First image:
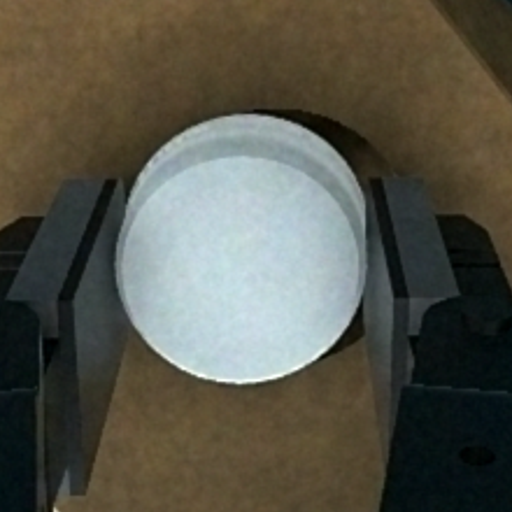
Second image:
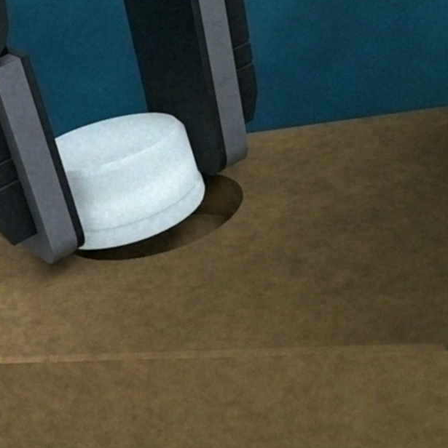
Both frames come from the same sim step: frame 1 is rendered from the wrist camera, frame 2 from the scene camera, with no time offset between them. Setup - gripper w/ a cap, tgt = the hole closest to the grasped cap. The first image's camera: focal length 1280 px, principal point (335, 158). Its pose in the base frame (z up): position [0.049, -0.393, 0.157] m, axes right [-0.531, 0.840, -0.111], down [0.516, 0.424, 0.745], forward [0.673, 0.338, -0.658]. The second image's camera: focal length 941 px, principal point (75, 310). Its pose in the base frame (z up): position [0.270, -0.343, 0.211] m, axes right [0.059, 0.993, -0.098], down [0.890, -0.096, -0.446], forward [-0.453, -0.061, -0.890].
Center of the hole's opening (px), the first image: (276, 241)
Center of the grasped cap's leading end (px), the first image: (247, 229)
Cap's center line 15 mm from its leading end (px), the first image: (244, 267)
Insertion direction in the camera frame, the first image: [-0.06, -0.25, 0.97]
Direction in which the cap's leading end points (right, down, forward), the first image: [-0.04, -0.25, 0.97]
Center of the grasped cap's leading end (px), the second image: (127, 212)
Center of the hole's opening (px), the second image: (151, 213)
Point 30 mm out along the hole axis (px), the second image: (110, 65)
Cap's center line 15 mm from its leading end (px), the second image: (105, 141)
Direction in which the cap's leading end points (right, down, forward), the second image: [0.30, 0.83, 0.47]
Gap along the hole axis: 1.5 mm
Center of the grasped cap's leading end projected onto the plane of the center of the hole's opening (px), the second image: (129, 219)
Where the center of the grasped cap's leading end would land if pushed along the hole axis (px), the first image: (247, 225)
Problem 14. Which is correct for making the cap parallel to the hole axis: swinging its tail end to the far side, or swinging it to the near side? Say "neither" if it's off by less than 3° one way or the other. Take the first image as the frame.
neither
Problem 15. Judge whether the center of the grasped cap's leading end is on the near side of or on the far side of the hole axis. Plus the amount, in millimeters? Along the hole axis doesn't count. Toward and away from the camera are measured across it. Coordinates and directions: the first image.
Near side, 2.2 mm
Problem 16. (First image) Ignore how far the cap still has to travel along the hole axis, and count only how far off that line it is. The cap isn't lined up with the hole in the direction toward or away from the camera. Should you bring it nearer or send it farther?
Farther
